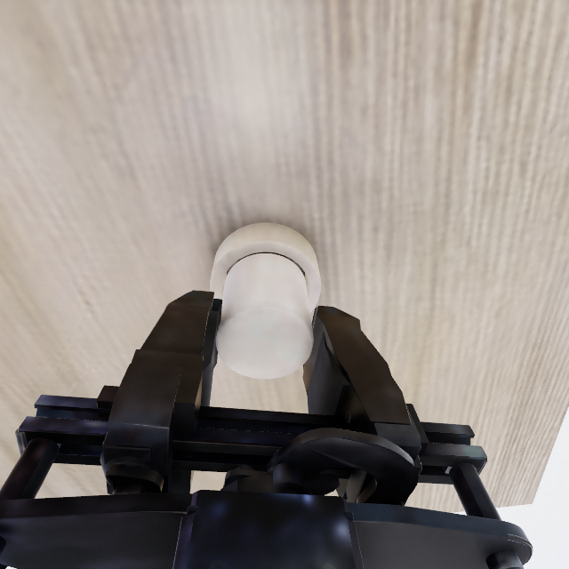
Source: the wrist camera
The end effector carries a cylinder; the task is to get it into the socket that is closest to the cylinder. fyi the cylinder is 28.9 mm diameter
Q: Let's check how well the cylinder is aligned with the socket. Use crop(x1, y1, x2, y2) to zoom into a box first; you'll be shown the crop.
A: crop(170, 200, 340, 370)
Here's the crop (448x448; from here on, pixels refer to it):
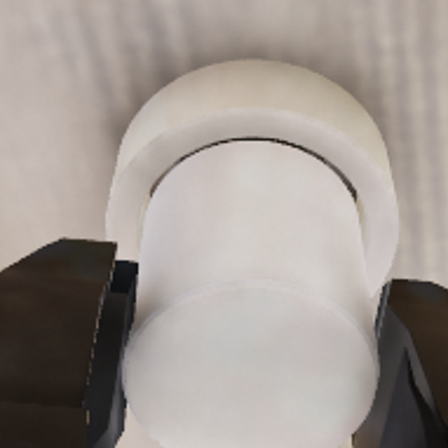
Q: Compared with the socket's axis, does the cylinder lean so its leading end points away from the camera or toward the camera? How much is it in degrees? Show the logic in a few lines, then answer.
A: Leading end at [252, 233]
30 mm back along its center line: [251, 384]
If it were straight, that would be at [251, 387]
The difference has a component of 2.9 px toward the camera
At about 6.63 px/mm, that's 2.9 / 6.63 = 0.4 mm
Its rear end leans asin(0.4 / 30) = 1° that way, so its leading end points away from the camera
Answer: 1° away
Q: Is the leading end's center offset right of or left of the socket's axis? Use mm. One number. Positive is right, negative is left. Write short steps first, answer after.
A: Leading end at [252, 233], socket at [253, 238]
Gap along the axis ≈ 3.8 mm
Pushed straight in, it lands at [252, 217]
Its miss has a component of 1.0 px left
Scale that way ≈ 7.22 px/mm
Offset = 1.0 / 7.22 = 0.1 mm
Answer: -0.1
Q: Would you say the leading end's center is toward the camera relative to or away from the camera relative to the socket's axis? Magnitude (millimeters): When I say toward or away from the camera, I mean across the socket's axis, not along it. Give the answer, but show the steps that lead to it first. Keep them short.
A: Leading end at [252, 233], socket at [253, 238]
Gap along the axis ≈ 3.8 mm
Pushed straight in, it lands at [252, 217]
Its miss has a component of 21.0 px toward the camera
Scale that way ≈ 5.94 px/mm
Offset = 21.0 / 5.94 = 3.5 mm
Answer: 3.5 mm toward
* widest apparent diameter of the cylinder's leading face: 214 px
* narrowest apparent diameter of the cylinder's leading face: 177 px
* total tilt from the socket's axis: 1°
